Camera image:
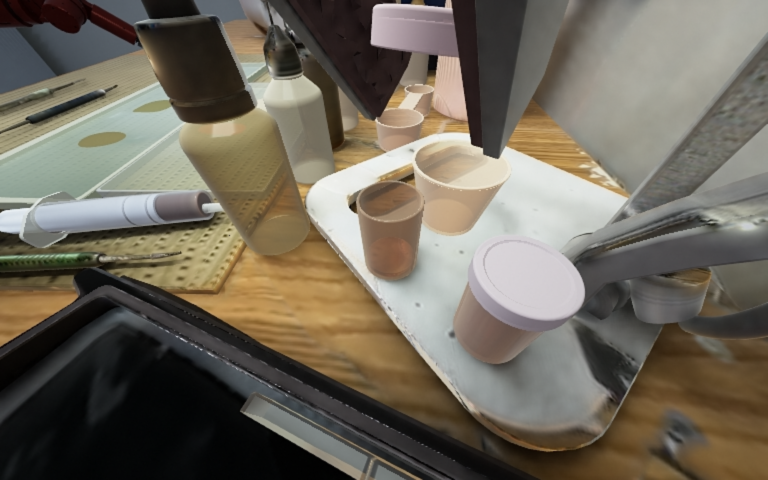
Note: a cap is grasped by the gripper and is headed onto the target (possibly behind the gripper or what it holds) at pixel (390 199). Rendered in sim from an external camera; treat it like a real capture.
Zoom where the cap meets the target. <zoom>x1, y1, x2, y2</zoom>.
<zoom>200, 0, 520, 320</zoom>
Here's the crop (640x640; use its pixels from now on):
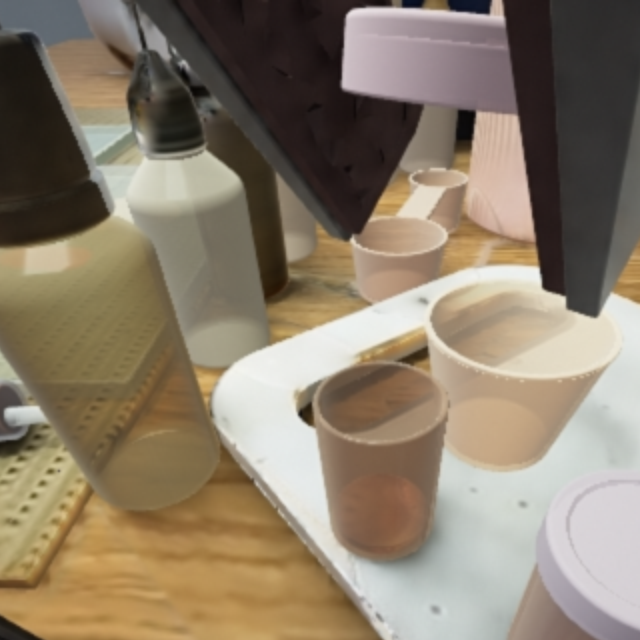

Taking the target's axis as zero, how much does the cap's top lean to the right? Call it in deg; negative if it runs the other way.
5

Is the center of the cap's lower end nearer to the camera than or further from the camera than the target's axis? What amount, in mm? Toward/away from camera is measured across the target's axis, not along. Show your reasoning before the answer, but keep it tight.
Leading end at (461, 103), target at (380, 398)
Gap along the axis ≈ 37.5 mm
Pushed straight on, it lands at (431, 403)
Its miss has a component of 3.8 px nearer to the camera
Scale that way ≈ 4.05 px/mm
Offset = 3.8 / 4.05 = 0.9 mm
Final answer: nearer, 0.9 mm

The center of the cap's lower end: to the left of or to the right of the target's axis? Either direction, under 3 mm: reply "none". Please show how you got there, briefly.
Leading end at (461, 103), target at (380, 398)
Gap along the axis ≈ 37.5 mm
Pushed straight on, it lands at (431, 403)
Its miss has a component of 51.3 px to the right
Scale that way ≈ 6.43 px/mm
Offset = 51.3 / 6.43 = 8.0 mm
Final answer: right

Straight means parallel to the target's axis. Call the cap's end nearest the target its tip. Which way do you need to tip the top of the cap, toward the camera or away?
toward

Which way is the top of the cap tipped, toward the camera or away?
away
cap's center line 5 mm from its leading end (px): (472, 35)
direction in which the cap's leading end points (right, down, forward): [-0.08, 0.76, 0.64]
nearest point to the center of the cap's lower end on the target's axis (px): (381, 101)
